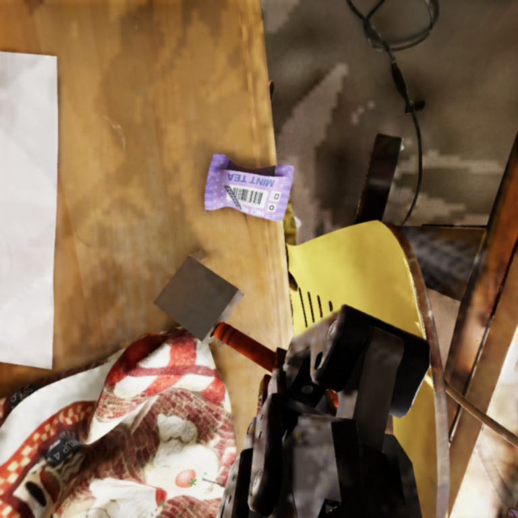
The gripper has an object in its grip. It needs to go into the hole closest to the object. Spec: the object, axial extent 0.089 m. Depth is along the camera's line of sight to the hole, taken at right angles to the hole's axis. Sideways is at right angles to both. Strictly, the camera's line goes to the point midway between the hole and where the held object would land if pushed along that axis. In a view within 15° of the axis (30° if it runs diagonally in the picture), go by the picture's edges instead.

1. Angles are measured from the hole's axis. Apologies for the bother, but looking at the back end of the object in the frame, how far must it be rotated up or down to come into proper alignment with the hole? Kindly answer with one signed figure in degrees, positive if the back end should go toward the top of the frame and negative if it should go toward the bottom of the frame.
-5°

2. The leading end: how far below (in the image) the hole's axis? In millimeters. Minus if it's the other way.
-2

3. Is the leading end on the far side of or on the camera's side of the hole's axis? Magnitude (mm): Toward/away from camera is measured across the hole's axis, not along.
camera's side, 5 mm
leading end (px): [218, 328]
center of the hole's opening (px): [215, 329]
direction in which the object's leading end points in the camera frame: [-0.85, -0.41, 0.34]
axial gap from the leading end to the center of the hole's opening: 3 mm
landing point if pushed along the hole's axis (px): [214, 326]
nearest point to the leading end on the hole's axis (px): [218, 332]
